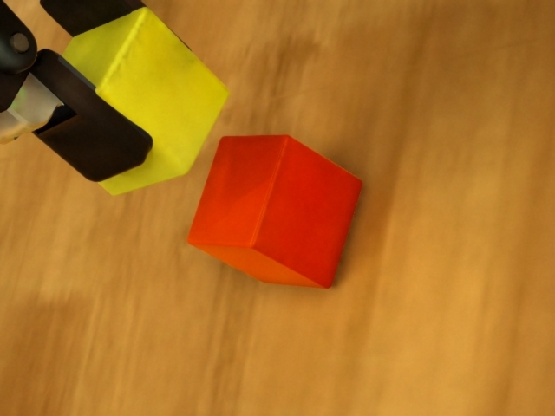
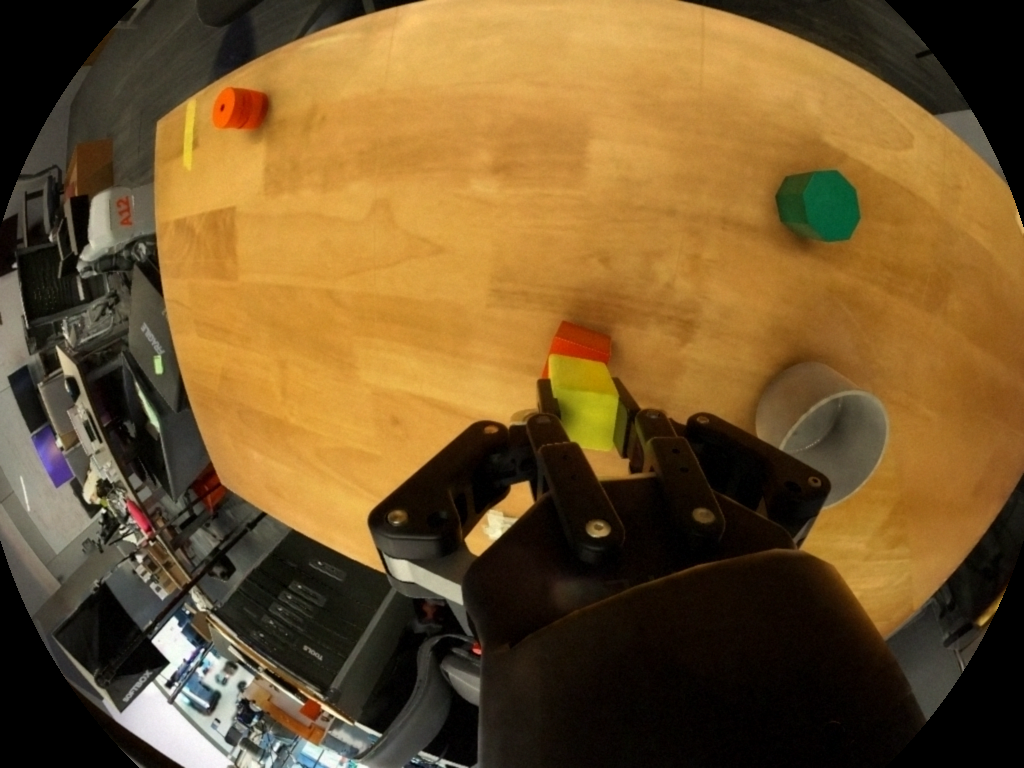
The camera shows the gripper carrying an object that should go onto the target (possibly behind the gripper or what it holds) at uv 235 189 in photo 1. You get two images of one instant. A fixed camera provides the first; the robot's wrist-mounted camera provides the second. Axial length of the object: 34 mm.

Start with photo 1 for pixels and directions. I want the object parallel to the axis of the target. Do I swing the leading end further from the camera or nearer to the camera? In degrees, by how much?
6 degrees further

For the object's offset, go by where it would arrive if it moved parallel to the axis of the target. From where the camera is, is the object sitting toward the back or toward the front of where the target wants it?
back

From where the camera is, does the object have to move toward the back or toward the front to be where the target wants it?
front

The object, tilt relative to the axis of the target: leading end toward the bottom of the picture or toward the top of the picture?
Down

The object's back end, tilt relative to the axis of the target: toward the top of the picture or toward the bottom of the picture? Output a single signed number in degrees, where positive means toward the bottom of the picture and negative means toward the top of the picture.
-13

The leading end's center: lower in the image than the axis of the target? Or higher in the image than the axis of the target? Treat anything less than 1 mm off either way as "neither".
Higher

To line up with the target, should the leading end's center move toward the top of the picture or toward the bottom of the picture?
Down
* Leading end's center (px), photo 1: [172, 144]
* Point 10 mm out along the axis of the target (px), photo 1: [209, 174]
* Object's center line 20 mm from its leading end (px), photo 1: [121, 96]
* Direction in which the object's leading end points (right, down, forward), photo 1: [0.60, 0.59, 0.54]
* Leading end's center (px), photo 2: [576, 383]
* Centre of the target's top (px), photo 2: [574, 367]
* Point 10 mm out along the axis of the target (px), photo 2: [572, 374]
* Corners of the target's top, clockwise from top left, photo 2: [554, 334], [611, 354], [593, 398], [540, 379]
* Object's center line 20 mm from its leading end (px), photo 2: [581, 404]
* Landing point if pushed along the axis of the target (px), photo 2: [580, 365]
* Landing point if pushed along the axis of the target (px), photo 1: [233, 179]
